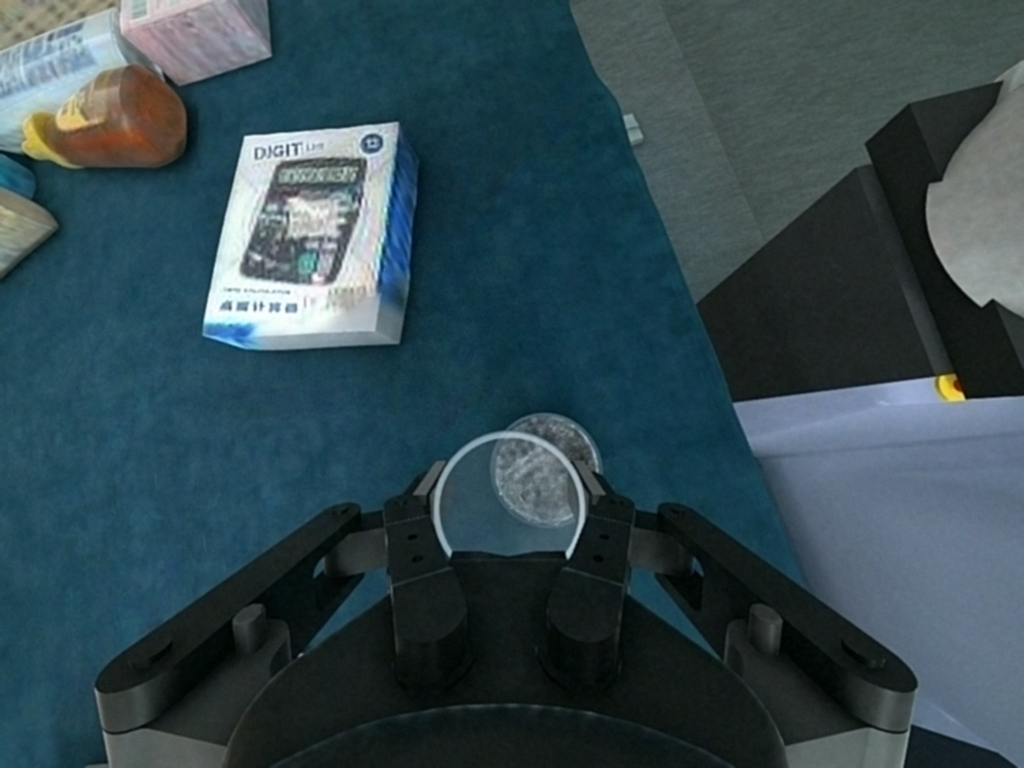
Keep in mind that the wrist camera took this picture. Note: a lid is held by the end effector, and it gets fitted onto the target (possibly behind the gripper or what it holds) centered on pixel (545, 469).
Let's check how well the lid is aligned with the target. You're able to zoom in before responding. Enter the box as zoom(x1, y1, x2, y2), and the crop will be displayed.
zoom(370, 350, 670, 650)
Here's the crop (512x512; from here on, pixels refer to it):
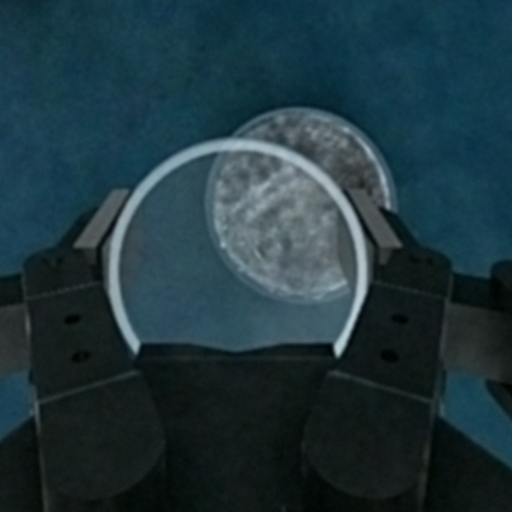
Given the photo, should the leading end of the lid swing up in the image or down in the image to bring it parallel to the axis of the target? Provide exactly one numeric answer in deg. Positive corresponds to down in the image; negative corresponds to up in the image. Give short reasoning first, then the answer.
Leading end at [238, 260]
10 mm back along its center line: [237, 275]
If it were straight, that would be at [232, 271]
The difference has a component of 3.6 px down in the image
At about 4.72 px/mm, that's 3.6 / 4.72 = 0.8 mm
Its back end leans asin(0.8 / 10) = 5° that way, so its leading end points up in the image
Answer: +5
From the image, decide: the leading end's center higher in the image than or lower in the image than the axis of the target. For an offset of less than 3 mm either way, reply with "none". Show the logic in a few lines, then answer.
Leading end at [238, 260], target at [298, 203]
Gap along the axis ≈ 33.0 mm
Pushed straight on, it lands at [253, 233]
Its miss has a component of 31.3 px down in the image
Scale that way ≈ 3.42 px/mm
Offset = 31.3 / 3.42 = 9.2 mm
Answer: Lower
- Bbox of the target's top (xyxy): [205, 107, 396, 304]
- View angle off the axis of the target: 8 deg
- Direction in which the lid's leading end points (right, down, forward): [0.00, 0.06, 1.00]
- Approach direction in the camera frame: [0.13, 0.14, 0.98]
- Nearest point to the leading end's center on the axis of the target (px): [295, 222]
